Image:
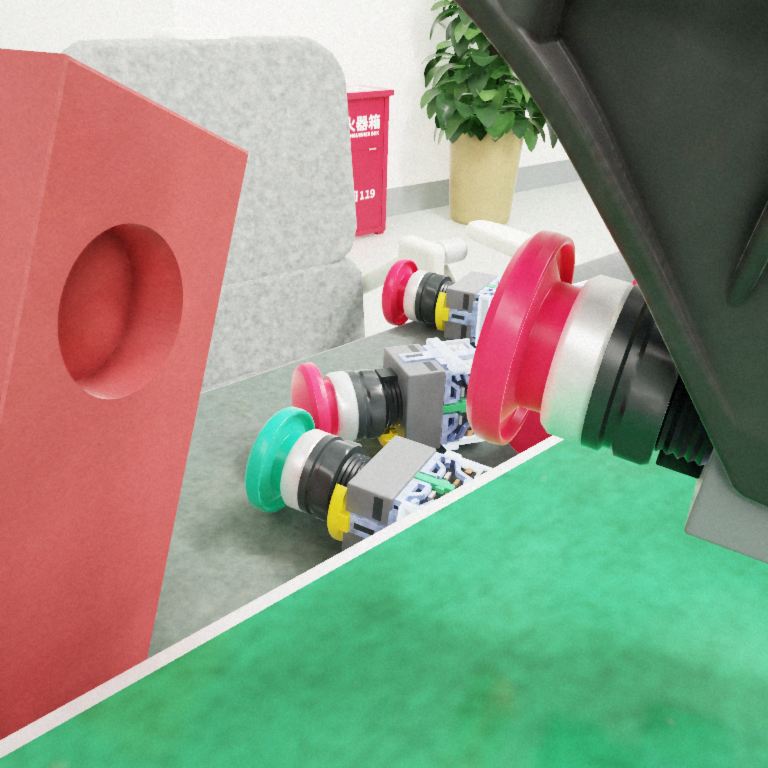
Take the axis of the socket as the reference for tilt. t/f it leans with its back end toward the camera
false

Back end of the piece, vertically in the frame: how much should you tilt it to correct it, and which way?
6°, up

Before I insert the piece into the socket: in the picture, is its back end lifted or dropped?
Dropped

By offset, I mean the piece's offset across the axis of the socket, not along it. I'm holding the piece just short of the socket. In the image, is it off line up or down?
up

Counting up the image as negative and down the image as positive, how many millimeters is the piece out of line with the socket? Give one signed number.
-12 mm

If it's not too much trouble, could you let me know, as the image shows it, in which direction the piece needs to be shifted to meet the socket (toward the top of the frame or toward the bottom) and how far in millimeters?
Toward the bottom of the frame, 12 mm

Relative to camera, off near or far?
Near
